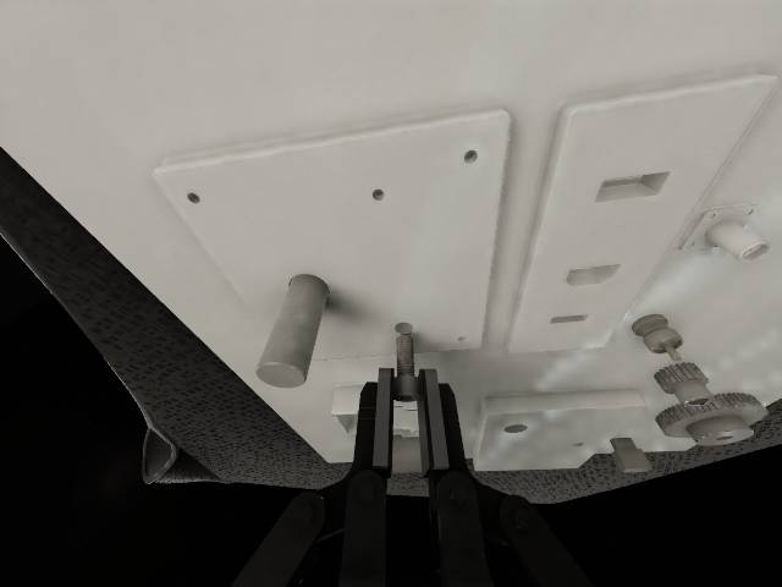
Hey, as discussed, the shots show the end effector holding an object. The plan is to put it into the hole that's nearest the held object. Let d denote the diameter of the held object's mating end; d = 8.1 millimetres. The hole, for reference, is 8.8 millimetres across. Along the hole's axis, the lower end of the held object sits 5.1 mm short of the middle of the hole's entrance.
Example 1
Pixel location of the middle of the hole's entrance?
(403, 328)
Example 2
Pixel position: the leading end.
(404, 338)
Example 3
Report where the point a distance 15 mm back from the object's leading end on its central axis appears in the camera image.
(405, 368)
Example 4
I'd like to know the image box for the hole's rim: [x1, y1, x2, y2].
[395, 322, 412, 333]
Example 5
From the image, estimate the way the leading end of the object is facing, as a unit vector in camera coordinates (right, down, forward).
[0.00, -0.80, 0.60]
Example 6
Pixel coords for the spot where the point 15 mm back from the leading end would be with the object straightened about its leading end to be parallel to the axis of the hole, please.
(405, 365)
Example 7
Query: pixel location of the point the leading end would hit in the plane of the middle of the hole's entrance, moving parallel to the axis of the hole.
(404, 330)
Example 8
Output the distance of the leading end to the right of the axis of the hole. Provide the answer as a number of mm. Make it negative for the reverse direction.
0.1
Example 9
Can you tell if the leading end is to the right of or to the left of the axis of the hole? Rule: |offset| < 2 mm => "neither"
neither
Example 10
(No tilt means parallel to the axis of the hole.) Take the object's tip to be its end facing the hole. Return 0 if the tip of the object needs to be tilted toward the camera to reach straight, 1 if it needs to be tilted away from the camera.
1
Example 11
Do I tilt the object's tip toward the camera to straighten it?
No.
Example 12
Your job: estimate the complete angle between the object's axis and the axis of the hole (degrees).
9°
